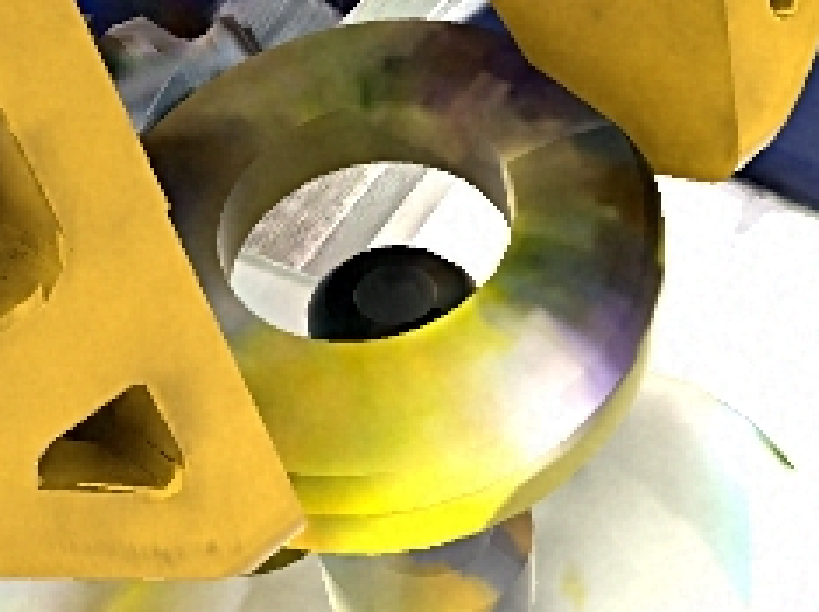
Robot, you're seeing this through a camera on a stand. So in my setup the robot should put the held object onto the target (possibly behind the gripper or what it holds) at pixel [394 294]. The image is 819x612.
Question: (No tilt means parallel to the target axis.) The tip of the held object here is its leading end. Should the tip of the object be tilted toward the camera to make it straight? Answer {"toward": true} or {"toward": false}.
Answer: {"toward": true}
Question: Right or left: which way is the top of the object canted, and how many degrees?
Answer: Left, 3 degrees
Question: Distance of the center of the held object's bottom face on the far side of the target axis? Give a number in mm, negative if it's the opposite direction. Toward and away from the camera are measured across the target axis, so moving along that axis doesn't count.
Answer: -3.3
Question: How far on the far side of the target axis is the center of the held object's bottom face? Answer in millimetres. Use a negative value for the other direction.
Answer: -3.3
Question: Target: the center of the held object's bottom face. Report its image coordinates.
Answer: [382, 272]
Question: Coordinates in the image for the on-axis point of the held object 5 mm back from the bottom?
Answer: [372, 217]
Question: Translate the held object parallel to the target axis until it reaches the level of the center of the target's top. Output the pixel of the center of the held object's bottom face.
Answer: [389, 334]
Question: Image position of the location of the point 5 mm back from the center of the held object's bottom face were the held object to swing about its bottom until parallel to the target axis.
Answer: [376, 211]
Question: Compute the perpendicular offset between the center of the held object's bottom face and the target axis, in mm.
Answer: 3.3
